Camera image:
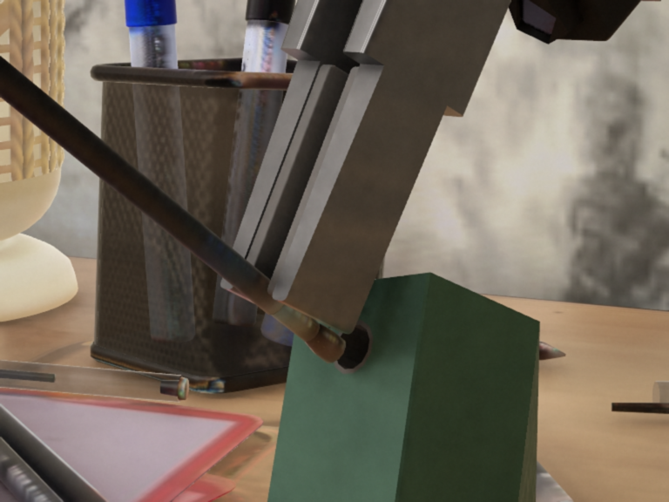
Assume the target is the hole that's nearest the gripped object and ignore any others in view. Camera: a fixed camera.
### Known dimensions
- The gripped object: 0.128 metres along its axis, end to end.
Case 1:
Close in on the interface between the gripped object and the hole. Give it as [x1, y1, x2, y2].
[230, 270, 400, 440]
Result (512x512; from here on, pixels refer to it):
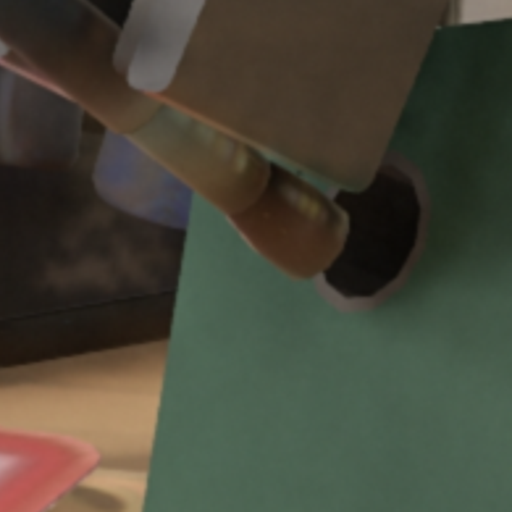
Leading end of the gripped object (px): (314, 242)
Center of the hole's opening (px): (369, 231)
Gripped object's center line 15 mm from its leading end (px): (174, 128)
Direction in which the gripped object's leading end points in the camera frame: [0.61, 0.53, 0.59]
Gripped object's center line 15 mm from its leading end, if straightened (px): (154, 180)
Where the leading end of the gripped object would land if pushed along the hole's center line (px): (355, 258)

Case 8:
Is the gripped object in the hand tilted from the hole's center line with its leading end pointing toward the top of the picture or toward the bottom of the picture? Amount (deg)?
Down, 14°

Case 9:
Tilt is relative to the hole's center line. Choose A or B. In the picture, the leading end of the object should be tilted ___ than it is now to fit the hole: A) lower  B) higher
B

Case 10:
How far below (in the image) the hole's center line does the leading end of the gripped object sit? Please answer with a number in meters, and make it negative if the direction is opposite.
0.0020

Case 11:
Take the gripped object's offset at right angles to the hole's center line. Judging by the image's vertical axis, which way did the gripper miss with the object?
Down
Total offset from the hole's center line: 0.0021 m
